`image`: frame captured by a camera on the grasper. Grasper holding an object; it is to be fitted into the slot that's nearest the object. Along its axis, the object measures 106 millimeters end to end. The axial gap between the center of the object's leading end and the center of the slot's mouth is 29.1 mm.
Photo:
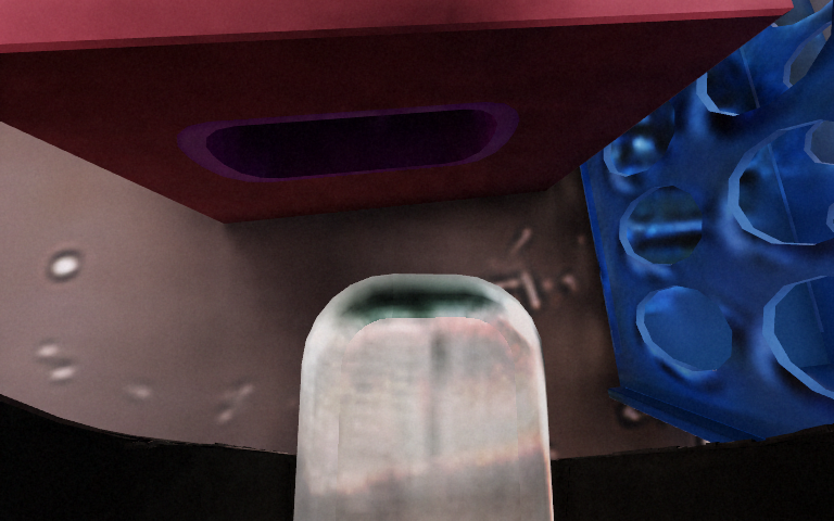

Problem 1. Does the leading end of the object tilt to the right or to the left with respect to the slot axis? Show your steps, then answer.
Leading end at (424, 274)
50 mm back along its center line: (425, 474)
If it were straight, that would be at (451, 472)
The difference has a component of 26.2 px to the left
At about 4.01 px/mm, that's 26.2 / 4.01 = 6.5 mm
Its back end leans asin(6.5 / 50) = 7° that way, so its leading end points to the right
Answer: right
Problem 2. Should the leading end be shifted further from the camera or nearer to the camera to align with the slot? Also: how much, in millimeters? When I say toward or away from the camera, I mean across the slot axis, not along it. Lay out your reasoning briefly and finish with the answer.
Leading end at (424, 274), slot at (361, 148)
Gap along the axis ≈ 29.1 mm
Pushed straight in, it lands at (411, 173)
Its miss has a component of 30.0 px further from the camera
Scale that way ≈ 1.84 px/mm
Offset = 30.0 / 1.84 = 16.3 mm
Answer: nearer, 16.3 mm
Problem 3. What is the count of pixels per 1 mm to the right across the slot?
4.4
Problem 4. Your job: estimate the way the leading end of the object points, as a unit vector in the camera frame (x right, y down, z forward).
[0.00, -0.99, 0.13]
